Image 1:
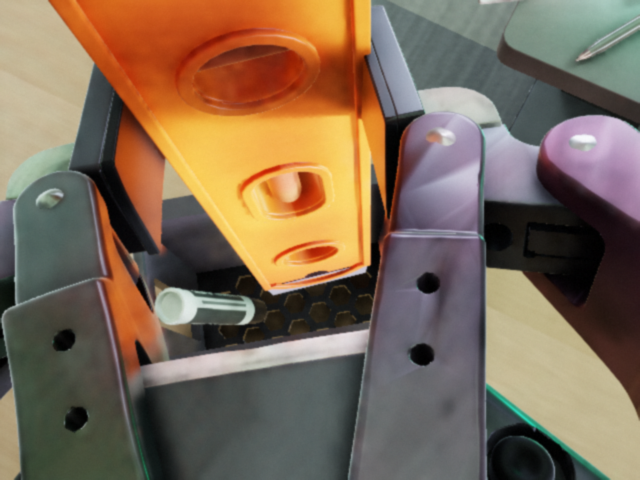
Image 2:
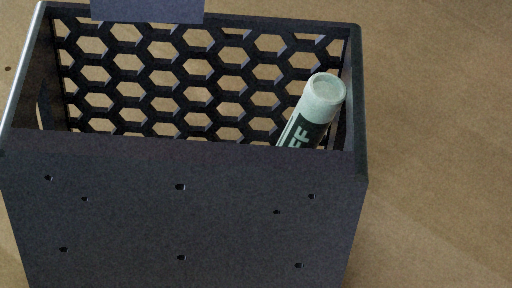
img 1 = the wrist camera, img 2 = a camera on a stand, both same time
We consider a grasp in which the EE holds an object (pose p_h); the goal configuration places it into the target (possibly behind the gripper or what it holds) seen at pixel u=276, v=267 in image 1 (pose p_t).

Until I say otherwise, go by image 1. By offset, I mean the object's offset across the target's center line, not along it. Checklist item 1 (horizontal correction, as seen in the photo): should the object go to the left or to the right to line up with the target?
Left
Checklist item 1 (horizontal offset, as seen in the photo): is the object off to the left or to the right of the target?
Right
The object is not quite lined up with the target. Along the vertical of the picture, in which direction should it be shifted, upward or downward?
Upward
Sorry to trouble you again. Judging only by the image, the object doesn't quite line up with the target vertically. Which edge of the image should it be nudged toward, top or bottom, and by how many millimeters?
Top, 7.3 mm
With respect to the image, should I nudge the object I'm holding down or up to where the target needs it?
up
